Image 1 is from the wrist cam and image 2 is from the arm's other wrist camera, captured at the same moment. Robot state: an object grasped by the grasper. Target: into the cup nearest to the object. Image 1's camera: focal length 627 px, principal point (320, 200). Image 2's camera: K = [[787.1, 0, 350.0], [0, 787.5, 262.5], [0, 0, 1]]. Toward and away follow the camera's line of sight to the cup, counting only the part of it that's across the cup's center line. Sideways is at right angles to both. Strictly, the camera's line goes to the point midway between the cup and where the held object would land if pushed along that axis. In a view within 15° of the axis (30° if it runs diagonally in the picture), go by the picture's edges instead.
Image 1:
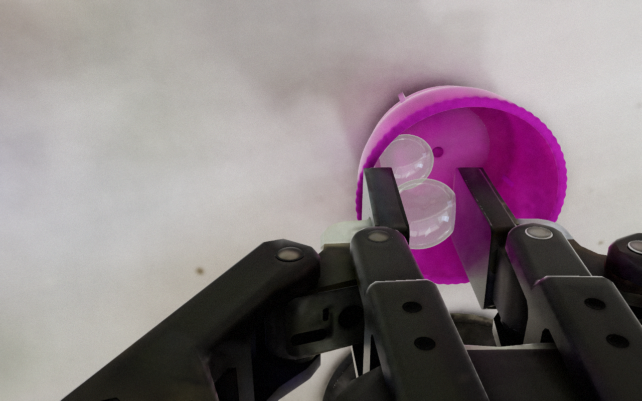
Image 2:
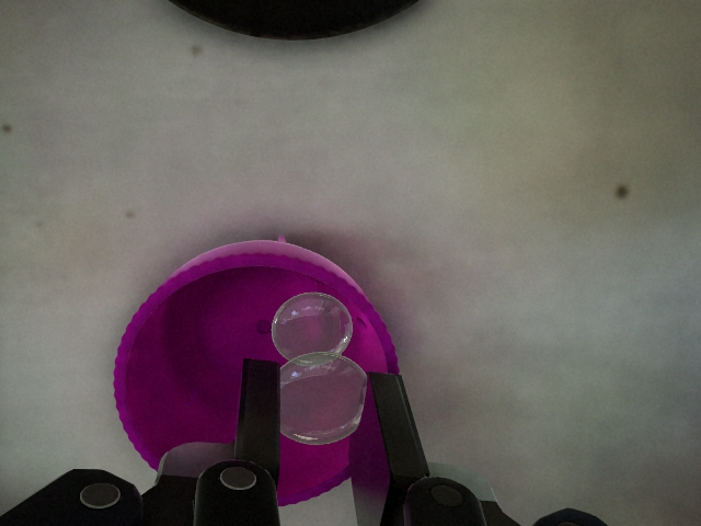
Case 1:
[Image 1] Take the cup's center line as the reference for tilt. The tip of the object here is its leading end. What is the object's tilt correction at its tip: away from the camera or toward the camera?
The tip needs 3.6° toward the camera.
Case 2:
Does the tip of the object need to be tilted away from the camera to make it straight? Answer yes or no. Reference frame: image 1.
no
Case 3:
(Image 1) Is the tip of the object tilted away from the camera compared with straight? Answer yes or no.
yes
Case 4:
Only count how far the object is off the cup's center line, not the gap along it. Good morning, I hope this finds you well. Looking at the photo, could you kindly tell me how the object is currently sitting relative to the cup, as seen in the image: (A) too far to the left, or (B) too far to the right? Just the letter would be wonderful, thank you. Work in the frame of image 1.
A
